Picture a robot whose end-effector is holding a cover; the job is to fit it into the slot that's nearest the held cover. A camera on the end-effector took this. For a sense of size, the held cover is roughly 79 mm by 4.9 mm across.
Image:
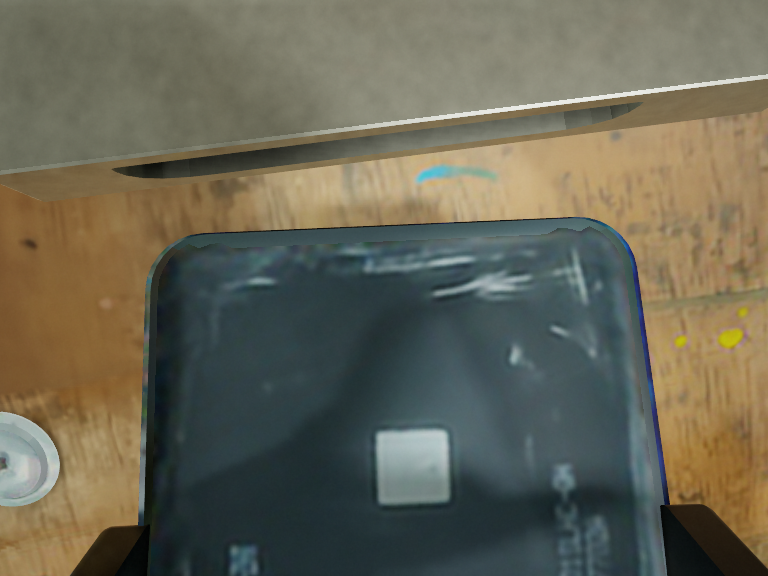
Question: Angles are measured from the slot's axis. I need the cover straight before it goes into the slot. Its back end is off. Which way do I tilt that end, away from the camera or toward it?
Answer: Away from the camera.
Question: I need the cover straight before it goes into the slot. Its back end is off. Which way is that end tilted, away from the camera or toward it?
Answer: Toward the camera.
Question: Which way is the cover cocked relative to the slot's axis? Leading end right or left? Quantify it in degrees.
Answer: Right, 4 degrees
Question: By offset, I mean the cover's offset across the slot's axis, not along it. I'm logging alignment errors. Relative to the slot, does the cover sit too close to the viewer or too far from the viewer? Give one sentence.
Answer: It sits too far from the viewer.
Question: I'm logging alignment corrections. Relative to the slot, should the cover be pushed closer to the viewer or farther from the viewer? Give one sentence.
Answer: It should be pushed closer to the viewer.
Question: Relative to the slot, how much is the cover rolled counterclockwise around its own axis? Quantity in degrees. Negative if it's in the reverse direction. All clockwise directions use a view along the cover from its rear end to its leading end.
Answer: -1
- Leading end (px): (390, 228)
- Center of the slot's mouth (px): (378, 144)
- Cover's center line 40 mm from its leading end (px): (403, 478)
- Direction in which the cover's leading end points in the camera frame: [-0.05, -0.97, 0.23]
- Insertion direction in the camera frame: [-0.13, -0.99, 0.08]
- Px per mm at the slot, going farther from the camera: 1.7
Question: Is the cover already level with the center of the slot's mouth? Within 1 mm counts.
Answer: No
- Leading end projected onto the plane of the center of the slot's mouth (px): (379, 147)
